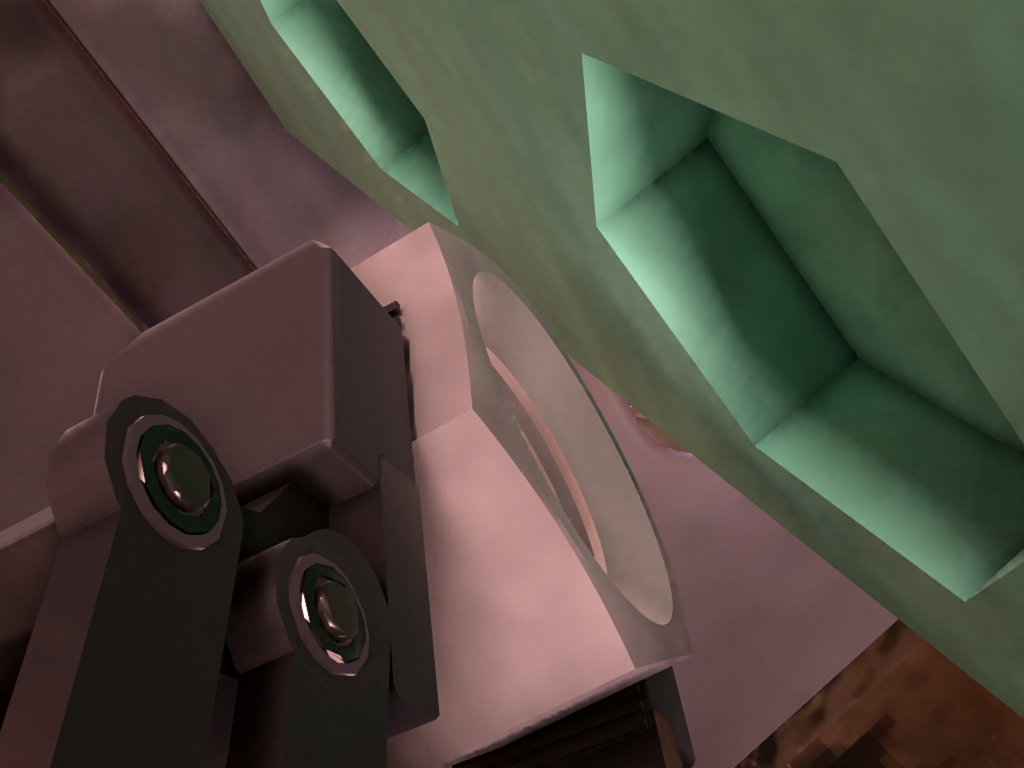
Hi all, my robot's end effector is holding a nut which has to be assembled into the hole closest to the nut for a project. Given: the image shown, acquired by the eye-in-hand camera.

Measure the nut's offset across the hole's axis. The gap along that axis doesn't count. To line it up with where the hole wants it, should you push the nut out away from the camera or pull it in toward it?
Pull in
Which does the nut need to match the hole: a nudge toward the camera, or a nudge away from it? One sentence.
It needs a nudge toward the camera.
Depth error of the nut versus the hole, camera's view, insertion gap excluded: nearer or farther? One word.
farther
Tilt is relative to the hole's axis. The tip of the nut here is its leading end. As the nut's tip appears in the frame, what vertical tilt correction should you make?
Tip tilted up
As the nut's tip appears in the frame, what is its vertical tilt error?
Tip tilted down
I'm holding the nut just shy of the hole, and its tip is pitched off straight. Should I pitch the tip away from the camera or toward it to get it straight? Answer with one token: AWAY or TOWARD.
AWAY
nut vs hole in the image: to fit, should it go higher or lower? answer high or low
low
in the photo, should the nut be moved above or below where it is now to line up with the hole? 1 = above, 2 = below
2
